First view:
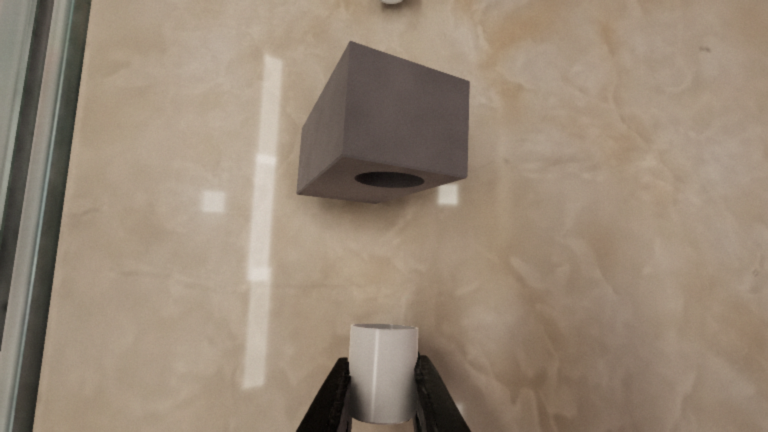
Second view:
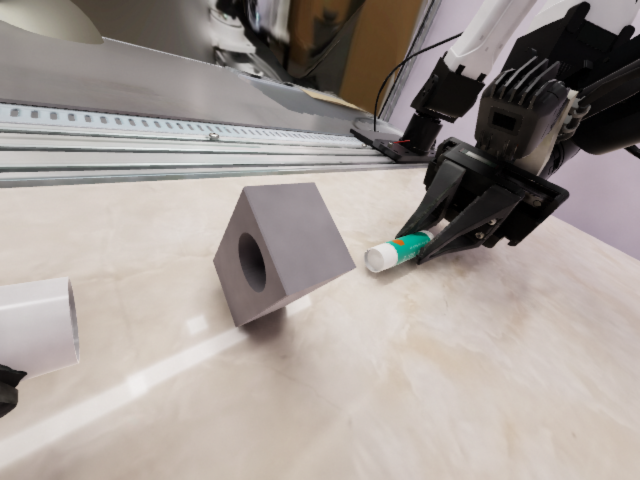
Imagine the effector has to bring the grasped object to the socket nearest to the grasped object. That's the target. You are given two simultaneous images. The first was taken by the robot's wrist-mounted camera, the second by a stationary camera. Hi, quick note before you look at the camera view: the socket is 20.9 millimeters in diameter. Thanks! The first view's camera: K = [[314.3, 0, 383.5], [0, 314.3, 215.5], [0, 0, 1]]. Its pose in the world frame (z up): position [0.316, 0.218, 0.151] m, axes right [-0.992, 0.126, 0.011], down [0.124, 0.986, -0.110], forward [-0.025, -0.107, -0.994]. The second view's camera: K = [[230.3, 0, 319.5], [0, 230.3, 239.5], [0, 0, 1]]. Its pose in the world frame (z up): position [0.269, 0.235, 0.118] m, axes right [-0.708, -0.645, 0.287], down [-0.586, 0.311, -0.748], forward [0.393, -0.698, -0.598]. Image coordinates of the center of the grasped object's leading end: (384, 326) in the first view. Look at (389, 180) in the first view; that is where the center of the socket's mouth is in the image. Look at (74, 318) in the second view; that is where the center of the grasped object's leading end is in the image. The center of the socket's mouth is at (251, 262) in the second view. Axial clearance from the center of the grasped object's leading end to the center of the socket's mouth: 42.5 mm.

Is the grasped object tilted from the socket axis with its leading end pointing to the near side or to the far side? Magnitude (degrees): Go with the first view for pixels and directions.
9° to the far side

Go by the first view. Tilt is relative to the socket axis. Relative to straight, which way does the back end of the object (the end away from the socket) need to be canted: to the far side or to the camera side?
Far side

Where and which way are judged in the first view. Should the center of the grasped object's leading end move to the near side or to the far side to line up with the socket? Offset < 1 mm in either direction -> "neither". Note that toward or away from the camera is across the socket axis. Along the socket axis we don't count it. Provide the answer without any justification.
near side
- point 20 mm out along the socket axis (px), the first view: (385, 247)
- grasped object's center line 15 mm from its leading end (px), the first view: (382, 383)
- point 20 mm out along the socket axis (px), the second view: (184, 281)
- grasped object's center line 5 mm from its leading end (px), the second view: (39, 326)
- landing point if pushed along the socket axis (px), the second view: (251, 267)
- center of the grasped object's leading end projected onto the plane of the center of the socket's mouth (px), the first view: (391, 181)

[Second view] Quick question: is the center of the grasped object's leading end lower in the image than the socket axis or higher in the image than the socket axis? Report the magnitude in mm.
1.5 mm lower
